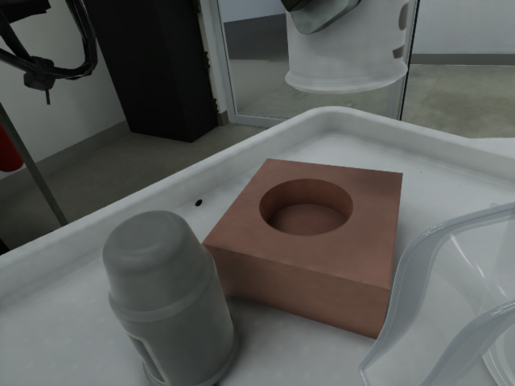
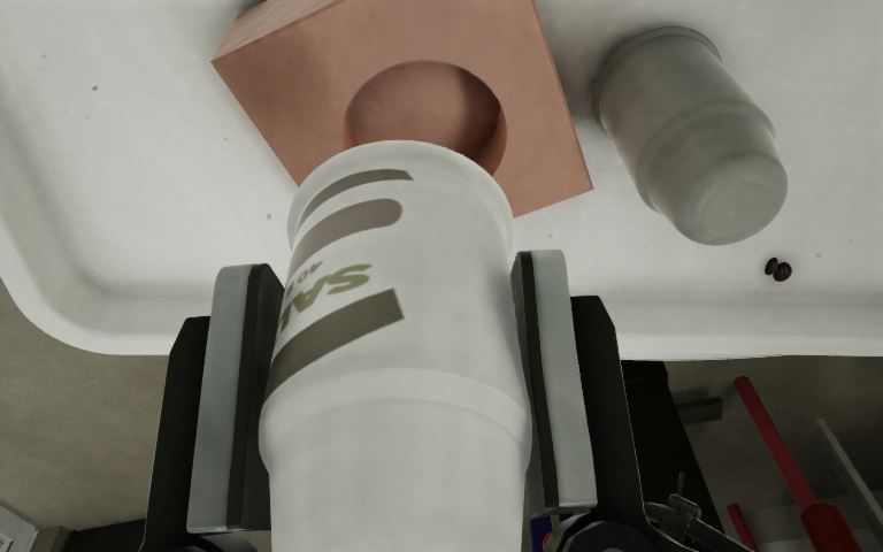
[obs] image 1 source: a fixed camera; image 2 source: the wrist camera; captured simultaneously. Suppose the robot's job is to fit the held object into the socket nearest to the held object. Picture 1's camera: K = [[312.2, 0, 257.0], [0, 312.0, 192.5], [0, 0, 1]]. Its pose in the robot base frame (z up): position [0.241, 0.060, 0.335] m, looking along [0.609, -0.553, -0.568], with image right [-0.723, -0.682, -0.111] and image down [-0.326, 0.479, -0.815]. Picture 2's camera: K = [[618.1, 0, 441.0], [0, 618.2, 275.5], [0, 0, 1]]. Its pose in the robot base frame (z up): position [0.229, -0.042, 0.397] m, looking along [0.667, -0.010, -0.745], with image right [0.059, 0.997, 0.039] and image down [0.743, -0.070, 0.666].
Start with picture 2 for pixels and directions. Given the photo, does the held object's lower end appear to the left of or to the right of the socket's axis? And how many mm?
6 mm left
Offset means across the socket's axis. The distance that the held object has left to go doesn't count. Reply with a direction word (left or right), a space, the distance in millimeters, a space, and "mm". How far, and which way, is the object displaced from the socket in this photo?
left 6 mm
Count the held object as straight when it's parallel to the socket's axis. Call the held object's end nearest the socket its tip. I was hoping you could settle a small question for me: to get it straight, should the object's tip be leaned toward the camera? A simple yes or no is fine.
No
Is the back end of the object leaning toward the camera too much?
No
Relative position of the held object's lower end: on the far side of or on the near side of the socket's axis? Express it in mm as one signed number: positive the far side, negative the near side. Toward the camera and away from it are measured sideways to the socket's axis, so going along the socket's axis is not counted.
-16
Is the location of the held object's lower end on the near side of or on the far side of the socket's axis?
near side
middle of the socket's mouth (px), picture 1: (305, 203)
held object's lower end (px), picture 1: (343, 77)
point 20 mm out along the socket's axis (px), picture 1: (304, 171)
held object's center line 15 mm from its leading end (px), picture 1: (344, 35)
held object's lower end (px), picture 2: (401, 232)
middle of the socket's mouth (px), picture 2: (424, 140)
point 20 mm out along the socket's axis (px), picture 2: (426, 177)
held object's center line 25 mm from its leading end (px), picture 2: (400, 324)
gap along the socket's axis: 66 mm
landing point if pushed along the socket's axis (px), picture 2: (403, 88)
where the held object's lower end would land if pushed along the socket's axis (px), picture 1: (337, 210)
